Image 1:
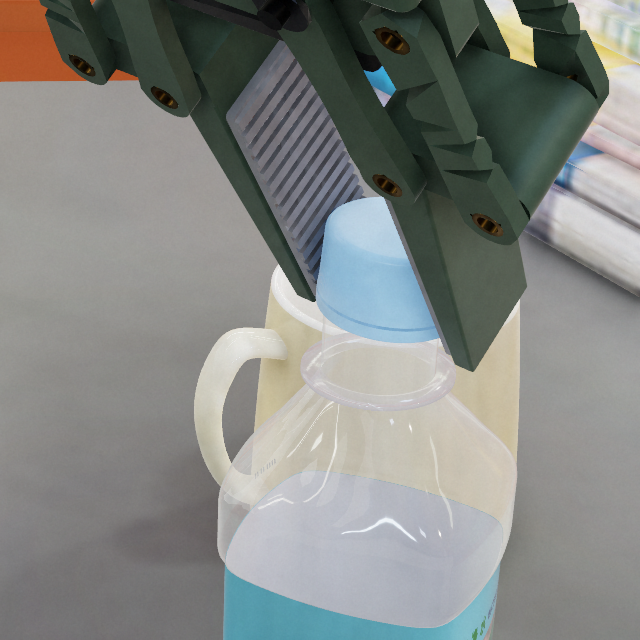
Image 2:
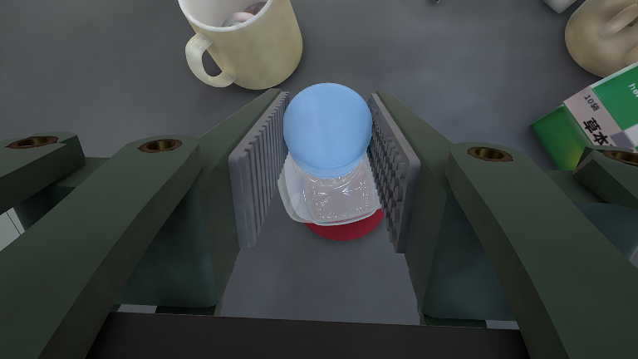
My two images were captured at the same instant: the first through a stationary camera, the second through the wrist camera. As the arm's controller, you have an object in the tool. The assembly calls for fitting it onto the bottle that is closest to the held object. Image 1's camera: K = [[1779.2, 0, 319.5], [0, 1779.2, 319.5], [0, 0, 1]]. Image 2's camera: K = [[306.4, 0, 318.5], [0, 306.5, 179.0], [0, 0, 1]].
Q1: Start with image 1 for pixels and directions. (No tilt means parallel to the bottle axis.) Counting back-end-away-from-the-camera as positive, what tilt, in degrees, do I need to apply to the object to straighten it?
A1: 2 degrees

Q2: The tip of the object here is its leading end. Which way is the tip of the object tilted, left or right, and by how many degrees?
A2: Left, 4 degrees

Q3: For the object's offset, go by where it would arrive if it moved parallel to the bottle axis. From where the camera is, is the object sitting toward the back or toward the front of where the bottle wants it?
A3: back

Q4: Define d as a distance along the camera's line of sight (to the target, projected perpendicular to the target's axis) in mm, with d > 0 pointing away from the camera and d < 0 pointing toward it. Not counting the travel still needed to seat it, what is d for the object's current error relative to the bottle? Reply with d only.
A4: 1

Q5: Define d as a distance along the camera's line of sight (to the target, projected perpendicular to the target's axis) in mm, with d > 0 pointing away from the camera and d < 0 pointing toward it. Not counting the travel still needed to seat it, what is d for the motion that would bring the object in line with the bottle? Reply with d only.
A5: -1

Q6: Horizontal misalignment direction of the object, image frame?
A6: right

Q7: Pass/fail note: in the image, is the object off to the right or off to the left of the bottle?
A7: Off to the right

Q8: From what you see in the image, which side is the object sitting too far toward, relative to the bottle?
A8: The right
